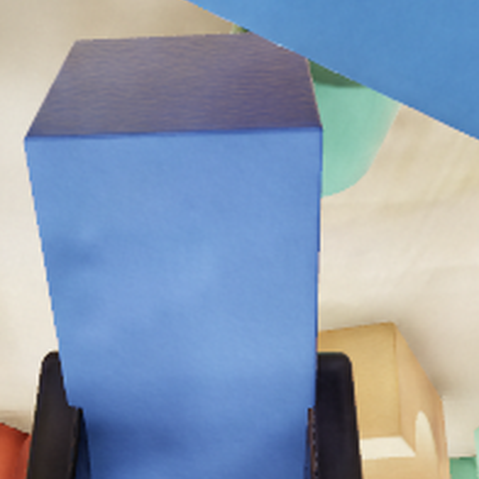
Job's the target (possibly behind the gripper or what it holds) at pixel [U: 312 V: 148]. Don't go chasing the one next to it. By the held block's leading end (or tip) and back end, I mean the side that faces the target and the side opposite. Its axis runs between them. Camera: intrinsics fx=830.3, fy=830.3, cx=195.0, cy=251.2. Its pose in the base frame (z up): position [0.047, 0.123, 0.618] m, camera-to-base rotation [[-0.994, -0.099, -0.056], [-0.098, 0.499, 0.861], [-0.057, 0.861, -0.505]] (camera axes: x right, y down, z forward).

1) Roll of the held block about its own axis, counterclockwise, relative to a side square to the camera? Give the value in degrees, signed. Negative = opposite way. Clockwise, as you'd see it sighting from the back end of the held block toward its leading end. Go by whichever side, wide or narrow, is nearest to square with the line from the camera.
6

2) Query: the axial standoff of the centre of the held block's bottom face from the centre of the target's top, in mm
21.9 mm

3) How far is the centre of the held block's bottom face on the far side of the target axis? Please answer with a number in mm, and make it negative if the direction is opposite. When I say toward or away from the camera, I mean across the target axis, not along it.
-2.2

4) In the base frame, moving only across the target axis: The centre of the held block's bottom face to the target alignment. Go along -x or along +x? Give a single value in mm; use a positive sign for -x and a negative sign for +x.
21.1

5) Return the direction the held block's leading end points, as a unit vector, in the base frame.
[-0.03, 0.46, -0.89]

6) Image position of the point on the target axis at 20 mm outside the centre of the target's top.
(313, 235)

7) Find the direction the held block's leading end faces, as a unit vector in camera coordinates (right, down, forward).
[0.04, -0.53, 0.85]

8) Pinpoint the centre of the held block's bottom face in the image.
(198, 235)

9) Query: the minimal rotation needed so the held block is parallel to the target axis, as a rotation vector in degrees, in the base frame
[-27, -2, 0]

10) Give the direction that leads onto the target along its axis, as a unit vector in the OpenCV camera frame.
[0.06, -0.86, 0.51]

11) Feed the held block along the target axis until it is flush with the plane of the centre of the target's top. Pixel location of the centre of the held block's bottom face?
(205, 140)

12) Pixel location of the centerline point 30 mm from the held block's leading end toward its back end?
(192, 337)

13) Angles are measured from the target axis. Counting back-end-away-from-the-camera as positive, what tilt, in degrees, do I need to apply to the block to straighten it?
27 degrees

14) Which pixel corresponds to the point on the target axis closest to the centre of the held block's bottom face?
(314, 244)

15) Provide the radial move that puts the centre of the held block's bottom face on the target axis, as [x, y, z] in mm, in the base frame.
[-21.1, -0.9, 0.0]

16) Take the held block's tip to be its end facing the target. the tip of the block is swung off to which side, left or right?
left

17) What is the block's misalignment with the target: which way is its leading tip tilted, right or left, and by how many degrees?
Left, 2 degrees

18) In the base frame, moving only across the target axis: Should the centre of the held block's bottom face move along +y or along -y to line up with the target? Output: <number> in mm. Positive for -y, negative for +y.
0.9

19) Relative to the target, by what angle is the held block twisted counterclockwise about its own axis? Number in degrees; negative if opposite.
10

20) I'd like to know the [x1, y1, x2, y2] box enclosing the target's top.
[269, 88, 366, 200]
